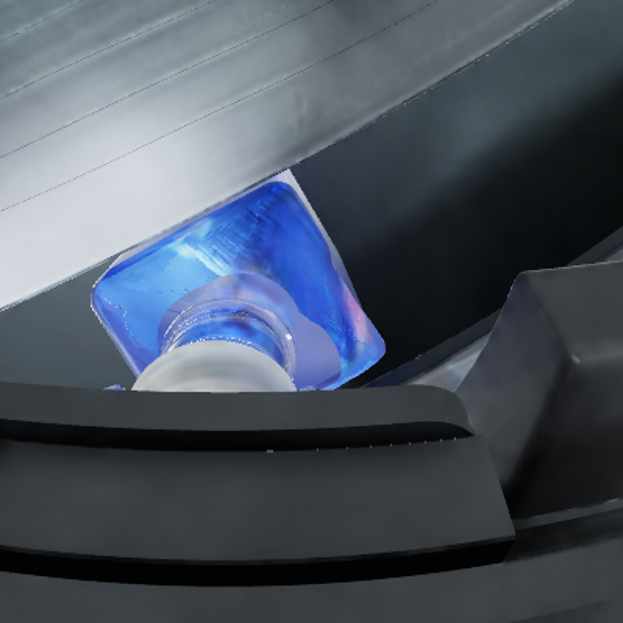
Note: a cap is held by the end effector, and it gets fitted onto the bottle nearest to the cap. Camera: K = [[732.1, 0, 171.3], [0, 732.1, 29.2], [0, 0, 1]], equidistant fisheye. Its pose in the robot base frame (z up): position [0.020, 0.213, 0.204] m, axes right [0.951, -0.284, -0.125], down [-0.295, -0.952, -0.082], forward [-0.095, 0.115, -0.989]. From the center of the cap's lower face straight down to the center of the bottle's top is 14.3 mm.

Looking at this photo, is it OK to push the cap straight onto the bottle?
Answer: No. Tilt the cap's rear end 4° to the left, pivoting on its leading end. Then guide it straight on.
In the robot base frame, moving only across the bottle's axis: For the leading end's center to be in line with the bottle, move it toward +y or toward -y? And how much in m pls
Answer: 0.0001 m +y
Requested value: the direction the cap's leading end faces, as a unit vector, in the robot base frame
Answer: [-0.07, 0.02, -1.00]
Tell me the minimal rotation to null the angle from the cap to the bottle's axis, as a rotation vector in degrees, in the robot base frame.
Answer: [-1, -4, 0]
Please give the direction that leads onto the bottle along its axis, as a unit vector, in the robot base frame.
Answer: [0.00, 0.00, -1.00]
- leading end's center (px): (213, 419)
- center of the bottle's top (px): (218, 394)
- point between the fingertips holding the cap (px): (207, 402)
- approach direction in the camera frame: [0.12, 0.08, 0.99]
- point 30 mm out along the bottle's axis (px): (209, 448)
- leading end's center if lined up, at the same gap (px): (214, 418)
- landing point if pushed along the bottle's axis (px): (217, 395)
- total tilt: 4°
